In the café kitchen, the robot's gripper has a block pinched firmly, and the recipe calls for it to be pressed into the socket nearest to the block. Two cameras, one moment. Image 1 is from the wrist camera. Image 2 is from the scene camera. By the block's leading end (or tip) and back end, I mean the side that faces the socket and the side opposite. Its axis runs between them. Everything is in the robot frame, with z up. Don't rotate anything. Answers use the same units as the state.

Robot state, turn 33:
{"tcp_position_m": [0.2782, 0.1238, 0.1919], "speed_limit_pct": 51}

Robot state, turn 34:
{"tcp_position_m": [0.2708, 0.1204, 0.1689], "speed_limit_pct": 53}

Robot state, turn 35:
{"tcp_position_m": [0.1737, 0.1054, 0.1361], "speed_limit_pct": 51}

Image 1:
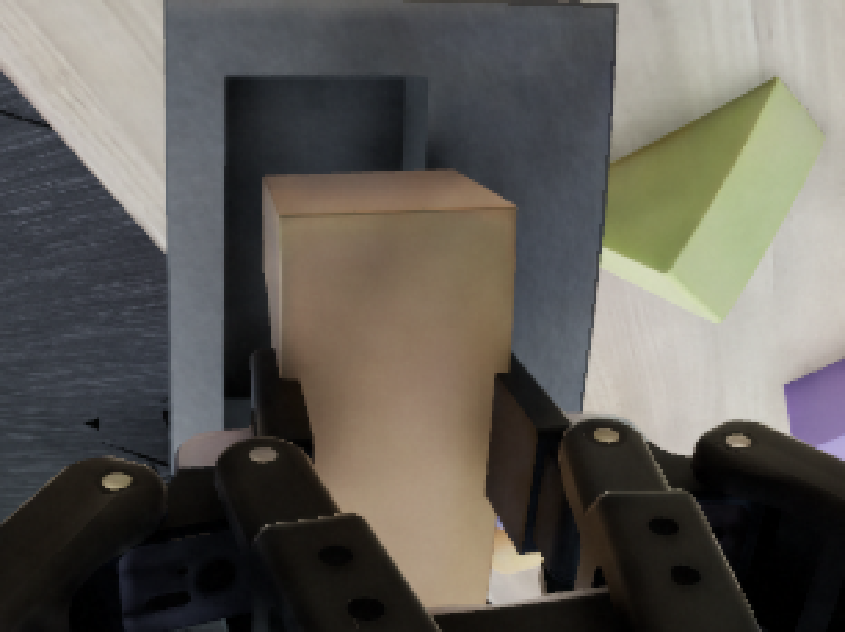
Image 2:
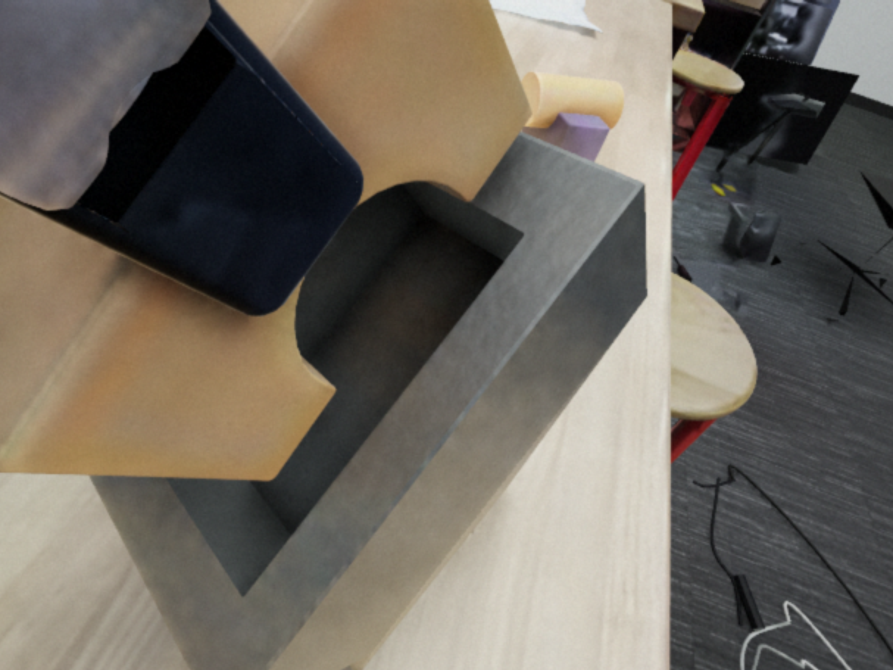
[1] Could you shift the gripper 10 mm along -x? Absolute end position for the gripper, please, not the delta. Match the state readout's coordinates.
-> [0.1637, 0.1054, 0.1361]
